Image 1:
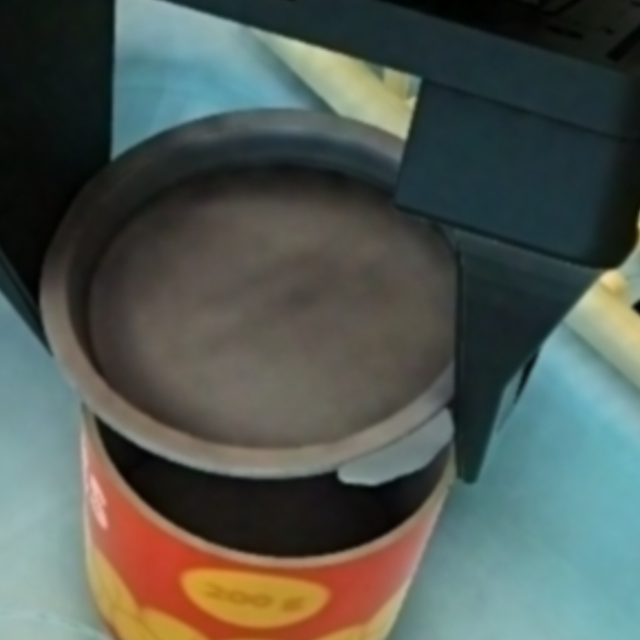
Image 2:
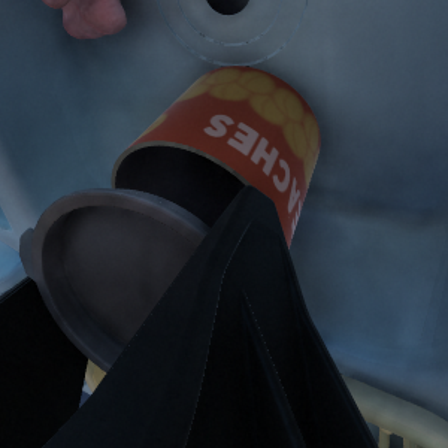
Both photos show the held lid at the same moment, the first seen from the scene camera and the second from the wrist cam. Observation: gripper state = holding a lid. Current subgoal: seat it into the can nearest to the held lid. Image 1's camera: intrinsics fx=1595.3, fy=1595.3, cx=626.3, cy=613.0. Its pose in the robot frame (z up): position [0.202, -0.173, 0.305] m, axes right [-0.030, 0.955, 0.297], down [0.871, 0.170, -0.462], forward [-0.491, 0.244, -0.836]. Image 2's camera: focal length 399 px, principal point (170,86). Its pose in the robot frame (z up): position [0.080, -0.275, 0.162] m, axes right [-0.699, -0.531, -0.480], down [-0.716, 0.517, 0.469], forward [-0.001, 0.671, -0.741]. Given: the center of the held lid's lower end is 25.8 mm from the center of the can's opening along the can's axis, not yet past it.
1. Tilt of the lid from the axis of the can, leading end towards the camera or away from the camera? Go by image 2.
Away

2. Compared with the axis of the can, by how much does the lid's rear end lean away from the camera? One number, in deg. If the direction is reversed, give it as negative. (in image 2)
-12

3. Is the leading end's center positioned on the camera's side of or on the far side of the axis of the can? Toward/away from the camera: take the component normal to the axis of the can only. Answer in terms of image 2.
Camera's side

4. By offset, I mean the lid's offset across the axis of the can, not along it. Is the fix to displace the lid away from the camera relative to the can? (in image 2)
Yes
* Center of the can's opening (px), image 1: (279,403)
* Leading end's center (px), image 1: (280,312)
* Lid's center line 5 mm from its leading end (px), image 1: (277,291)
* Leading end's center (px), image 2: (148,281)
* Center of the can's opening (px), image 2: (189,220)
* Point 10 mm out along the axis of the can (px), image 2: (175,244)
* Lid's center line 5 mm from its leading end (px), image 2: (140,295)
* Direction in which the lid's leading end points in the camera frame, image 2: [0.40, -0.32, 0.86]
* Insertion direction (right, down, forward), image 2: [0.48, -0.47, 0.74]
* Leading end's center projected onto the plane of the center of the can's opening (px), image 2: (190,214)
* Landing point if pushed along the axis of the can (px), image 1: (262,409)

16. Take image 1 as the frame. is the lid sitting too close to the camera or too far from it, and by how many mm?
too close to the camera, 1.9 mm

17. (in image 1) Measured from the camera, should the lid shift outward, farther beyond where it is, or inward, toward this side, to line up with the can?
Outward
